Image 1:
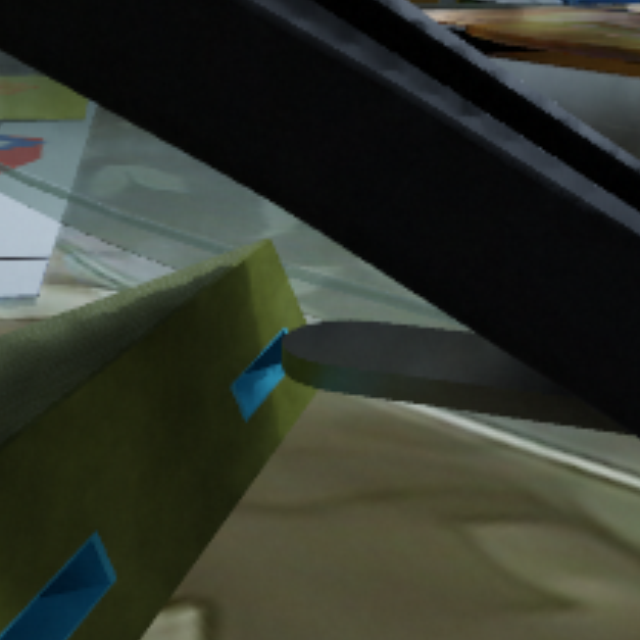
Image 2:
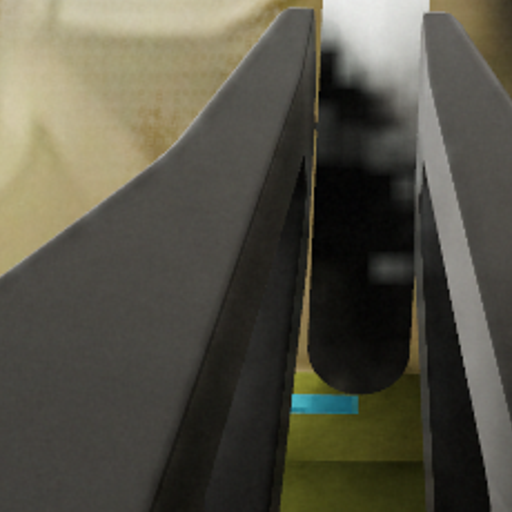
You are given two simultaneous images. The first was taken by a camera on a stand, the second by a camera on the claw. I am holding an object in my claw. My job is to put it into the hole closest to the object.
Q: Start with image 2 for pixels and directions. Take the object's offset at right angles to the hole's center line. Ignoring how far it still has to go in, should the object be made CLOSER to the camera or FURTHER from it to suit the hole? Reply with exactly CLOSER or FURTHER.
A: FURTHER
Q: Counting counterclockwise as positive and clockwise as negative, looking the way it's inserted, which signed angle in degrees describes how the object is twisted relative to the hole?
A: -4.3°
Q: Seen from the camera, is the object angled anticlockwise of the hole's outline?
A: No
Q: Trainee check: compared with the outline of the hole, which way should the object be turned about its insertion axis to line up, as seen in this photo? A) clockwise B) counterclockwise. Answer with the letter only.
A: B
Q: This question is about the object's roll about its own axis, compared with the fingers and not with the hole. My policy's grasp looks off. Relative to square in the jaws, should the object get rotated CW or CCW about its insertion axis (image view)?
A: CCW
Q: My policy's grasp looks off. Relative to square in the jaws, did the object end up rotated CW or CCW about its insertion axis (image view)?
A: CW
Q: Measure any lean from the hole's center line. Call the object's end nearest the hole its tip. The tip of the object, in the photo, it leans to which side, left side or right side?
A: left
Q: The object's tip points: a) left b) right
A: a
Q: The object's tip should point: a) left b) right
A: b
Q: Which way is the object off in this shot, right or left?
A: It's off to the right.
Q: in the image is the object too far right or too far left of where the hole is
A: too far right
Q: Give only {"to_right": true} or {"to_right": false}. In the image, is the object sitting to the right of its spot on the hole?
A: {"to_right": true}
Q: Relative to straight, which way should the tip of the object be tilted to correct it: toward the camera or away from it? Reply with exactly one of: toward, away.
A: away
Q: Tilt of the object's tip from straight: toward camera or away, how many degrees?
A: Toward, 22.8°
